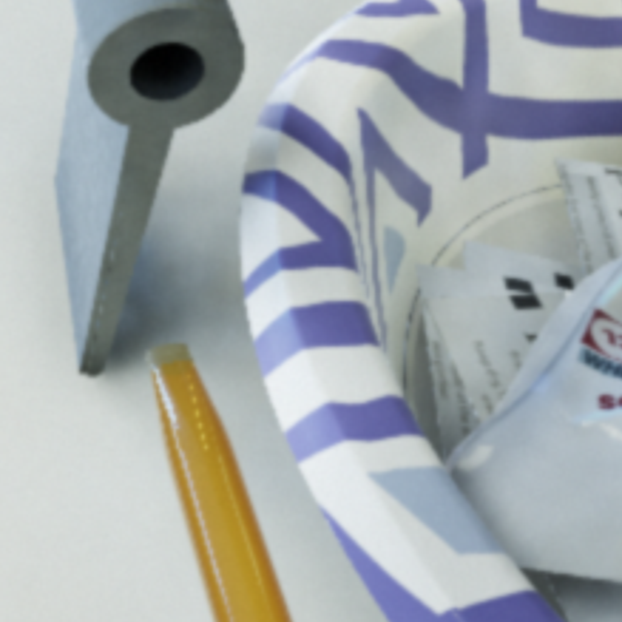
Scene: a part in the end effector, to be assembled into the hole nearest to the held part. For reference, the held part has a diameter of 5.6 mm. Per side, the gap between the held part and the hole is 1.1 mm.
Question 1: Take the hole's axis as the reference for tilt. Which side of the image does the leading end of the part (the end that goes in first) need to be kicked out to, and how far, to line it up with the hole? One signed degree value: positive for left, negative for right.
-5°

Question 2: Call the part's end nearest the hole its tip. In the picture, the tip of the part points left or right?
left

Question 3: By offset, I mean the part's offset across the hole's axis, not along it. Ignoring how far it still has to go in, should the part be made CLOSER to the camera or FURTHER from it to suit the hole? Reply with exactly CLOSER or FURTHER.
CLOSER

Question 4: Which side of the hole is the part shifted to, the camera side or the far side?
The far side, 7.8 mm.

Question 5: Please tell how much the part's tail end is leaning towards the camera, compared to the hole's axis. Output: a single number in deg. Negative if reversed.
-1

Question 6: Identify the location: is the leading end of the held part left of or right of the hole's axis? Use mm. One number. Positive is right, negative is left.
-6.0

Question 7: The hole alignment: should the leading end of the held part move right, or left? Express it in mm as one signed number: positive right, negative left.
6.0
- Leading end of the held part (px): (167, 349)
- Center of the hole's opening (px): (167, 72)
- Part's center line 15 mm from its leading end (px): (216, 505)
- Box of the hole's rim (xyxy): [129, 42, 204, 100]
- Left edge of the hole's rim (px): (130, 80)
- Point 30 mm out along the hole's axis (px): (229, 306)
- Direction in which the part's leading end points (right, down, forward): [-0.26, -0.65, 0.72]

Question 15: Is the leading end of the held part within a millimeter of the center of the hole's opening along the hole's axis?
No
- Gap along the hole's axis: 27.4 mm
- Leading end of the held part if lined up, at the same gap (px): (222, 280)
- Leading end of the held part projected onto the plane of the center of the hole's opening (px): (123, 138)
